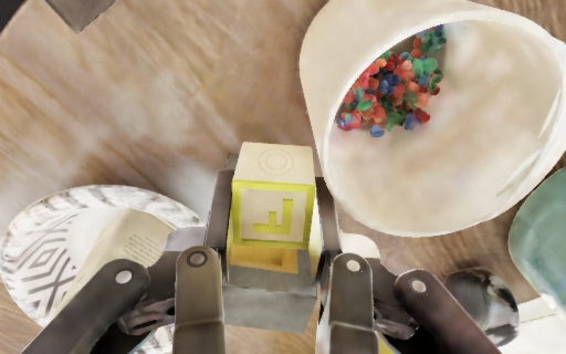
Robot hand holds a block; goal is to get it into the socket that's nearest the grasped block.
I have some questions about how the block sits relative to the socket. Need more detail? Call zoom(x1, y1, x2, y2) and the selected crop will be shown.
zoom(160, 130, 370, 340)
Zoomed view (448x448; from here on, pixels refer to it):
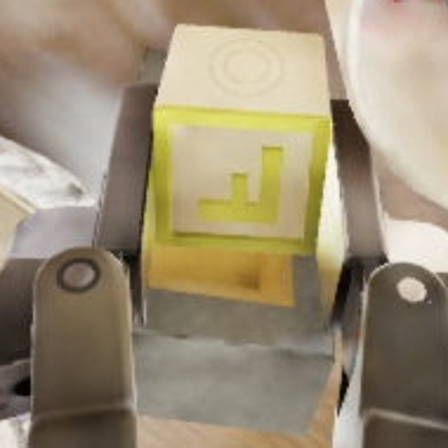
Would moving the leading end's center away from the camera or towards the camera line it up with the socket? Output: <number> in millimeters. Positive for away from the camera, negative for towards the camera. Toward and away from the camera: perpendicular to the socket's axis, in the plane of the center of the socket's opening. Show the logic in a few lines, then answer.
Leading end at (239, 196), socket at (210, 229)
Gap along the axis ≈ 19.3 mm
Pushed straight in, it lands at (221, 267)
Its miss has a component of 34.3 px towards the camera
Scale that way ≈ 3.24 px/mm
Offset = 34.3 / 3.24 = 10.6 mm
Answer: 10.6
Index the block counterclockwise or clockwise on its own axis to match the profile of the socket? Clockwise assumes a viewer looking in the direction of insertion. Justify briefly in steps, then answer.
Across its leading end, its midline runs from (166, 191) to (312, 201)
Matched to the socket, that would run from (166, 193) to (312, 200)
So it's rolled about 2° clockwise
Answer: counterclockwise
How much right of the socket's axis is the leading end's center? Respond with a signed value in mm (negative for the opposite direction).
4.2
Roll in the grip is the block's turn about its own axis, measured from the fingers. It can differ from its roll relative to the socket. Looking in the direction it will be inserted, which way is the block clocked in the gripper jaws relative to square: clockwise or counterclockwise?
Clockwise
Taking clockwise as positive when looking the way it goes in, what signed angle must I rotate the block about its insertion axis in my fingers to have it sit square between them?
-3°
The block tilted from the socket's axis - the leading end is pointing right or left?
right
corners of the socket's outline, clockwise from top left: (151, 173), (274, 193), (279, 294), (133, 272)
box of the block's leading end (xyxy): [155, 145, 315, 257]
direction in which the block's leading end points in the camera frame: [-0.07, 0.85, 0.52]
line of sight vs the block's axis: 51°
